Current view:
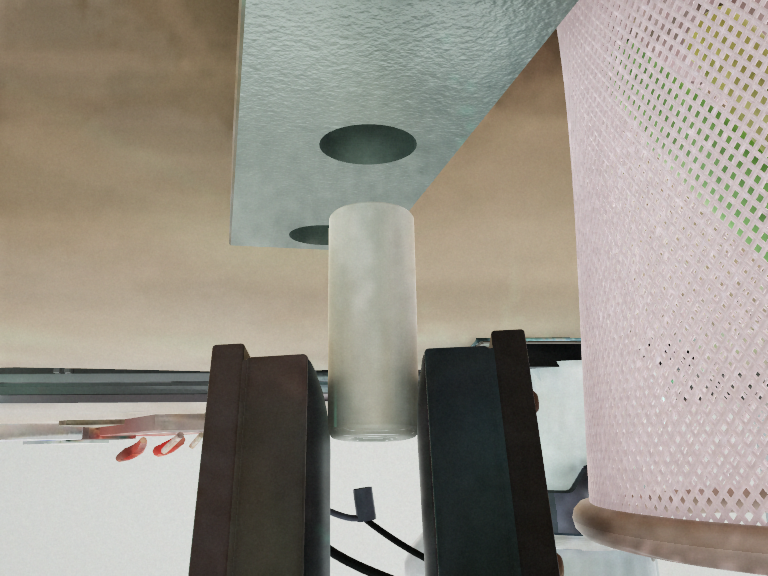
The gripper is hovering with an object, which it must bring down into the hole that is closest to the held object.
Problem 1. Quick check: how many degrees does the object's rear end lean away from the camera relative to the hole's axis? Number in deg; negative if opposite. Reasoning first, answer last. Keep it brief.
If it were straight, the object would be seen about 72° from end-on
It's seen about 67° from end-on
Its rear end leans 72 - 67 = 5° towards the camera, so its leading end points away from the camera
Answer: -5
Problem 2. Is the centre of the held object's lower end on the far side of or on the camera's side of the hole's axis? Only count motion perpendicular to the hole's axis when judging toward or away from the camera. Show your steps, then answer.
Leading end at (371, 218), hole at (368, 145)
Gap along the axis ≈ 13.3 mm
Pushed straight in, it lands at (370, 149)
Its miss has a component of 3.8 px away from the camera
Scale that way ≈ 2.24 px/mm
Offset = 3.8 / 2.24 = 1.7 mm
Answer: far side
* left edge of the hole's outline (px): (319, 146)
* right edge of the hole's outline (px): (416, 145)
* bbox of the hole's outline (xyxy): [319, 124, 416, 164]
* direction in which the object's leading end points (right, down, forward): [-0.02, -0.95, 0.30]
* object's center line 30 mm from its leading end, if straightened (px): (373, 386)
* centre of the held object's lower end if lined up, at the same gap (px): (368, 215)
